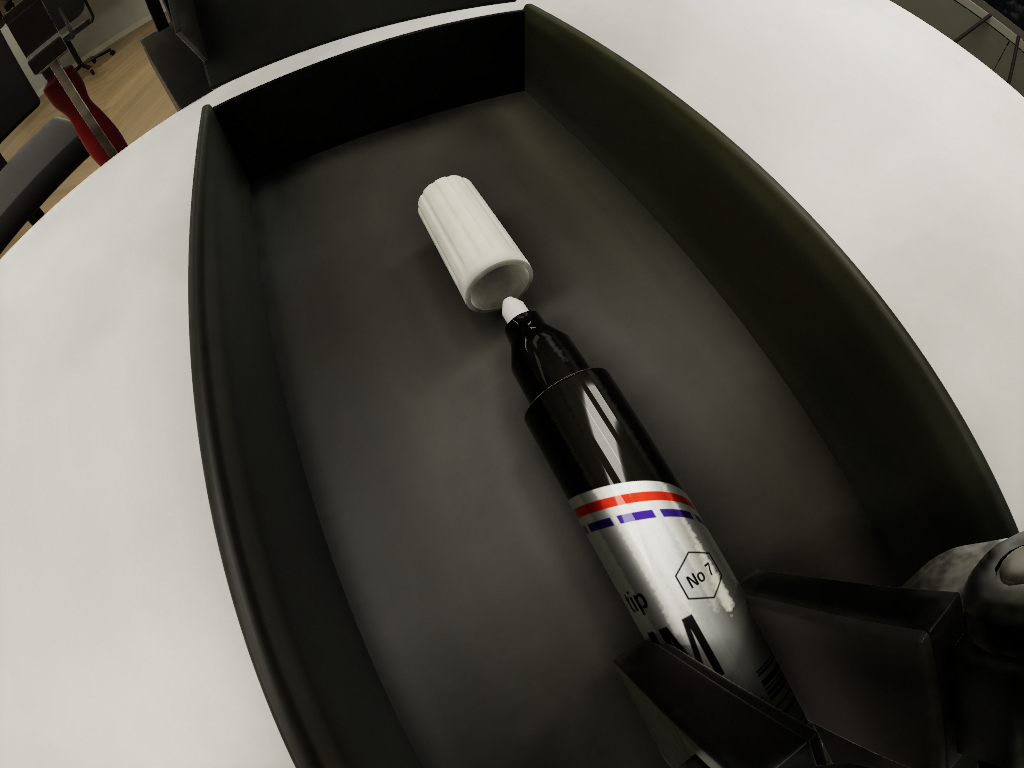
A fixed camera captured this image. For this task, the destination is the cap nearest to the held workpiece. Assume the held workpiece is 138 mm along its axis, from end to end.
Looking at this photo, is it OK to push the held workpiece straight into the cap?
Yes. It's lined up and straight, so slide it straight in.

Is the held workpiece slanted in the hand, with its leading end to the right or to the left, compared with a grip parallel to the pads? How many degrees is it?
left, 0.1°

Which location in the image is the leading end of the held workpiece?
(506, 298)

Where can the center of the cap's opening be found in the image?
(500, 288)

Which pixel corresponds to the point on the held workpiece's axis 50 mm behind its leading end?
(664, 562)

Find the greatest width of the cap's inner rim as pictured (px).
64 px

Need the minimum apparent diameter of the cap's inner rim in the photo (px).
37 px

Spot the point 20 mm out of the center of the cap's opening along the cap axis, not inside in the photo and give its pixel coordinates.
(553, 375)

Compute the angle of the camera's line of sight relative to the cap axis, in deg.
54.9°

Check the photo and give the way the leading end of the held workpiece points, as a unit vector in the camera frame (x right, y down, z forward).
[-0.45, -0.80, 0.41]

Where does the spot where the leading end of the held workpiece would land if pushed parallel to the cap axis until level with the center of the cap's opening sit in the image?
(497, 283)
